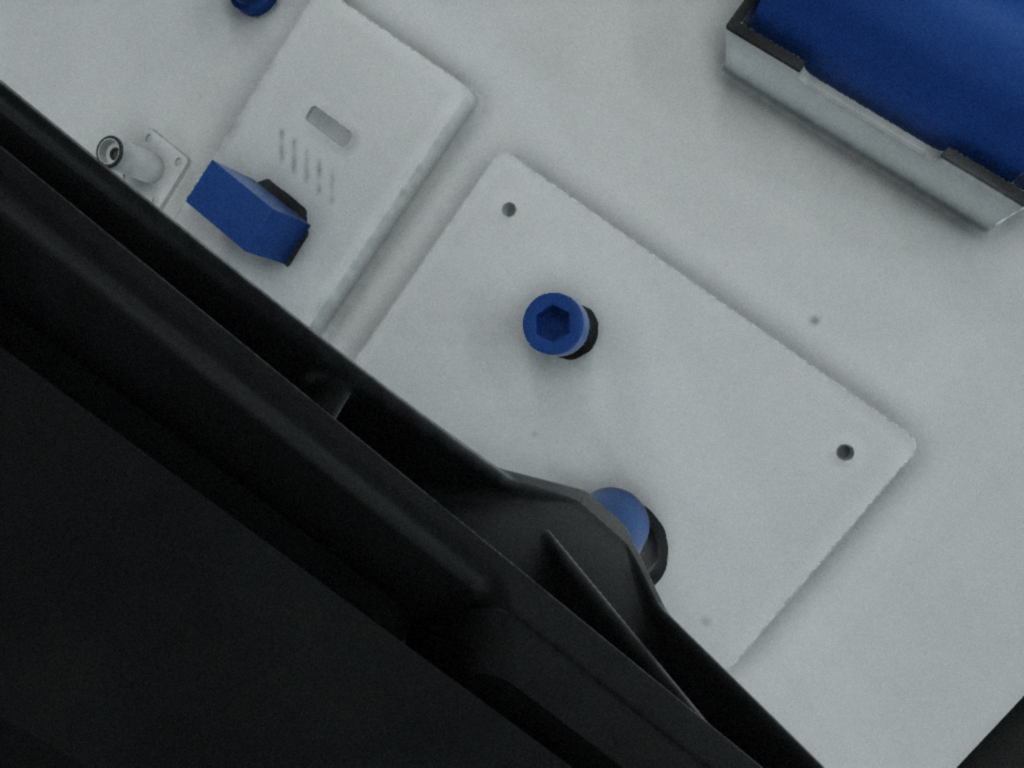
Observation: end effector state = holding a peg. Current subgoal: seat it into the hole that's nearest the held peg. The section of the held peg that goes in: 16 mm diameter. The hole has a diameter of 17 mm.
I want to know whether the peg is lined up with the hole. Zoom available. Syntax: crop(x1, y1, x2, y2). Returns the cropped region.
crop(540, 460, 750, 670)
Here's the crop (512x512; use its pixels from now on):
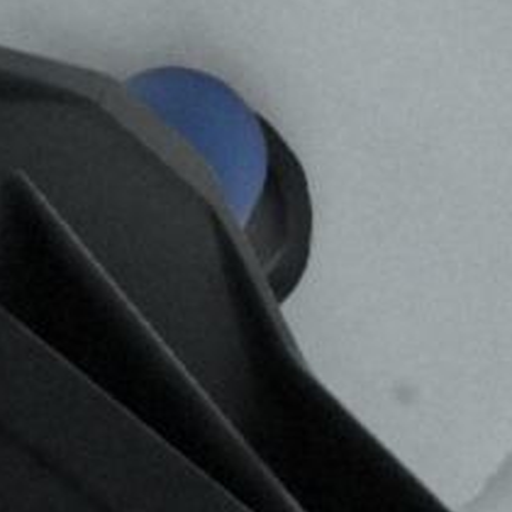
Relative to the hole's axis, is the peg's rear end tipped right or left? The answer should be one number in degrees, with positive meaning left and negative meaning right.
4
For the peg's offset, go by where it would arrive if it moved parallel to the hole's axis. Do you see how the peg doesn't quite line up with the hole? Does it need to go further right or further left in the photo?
It needs to go further right.
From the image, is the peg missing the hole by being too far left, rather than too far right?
Yes
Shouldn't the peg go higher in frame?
No
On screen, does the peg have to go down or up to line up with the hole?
Down
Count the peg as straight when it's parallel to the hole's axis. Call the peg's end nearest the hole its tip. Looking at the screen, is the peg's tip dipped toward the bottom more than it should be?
No
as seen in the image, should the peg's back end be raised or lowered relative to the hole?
it should be raised.
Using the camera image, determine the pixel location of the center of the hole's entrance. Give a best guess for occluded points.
[191, 213]
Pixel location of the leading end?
[178, 152]
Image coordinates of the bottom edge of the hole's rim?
[191, 308]
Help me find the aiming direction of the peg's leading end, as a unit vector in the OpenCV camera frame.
[0.33, -0.11, 0.94]
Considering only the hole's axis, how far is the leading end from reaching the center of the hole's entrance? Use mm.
Hard to tell when looking along the axis: about 0 to 17 mm. A side view would settle it.
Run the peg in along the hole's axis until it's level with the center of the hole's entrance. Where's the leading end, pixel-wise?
[181, 148]
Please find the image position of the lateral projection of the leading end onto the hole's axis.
[188, 217]
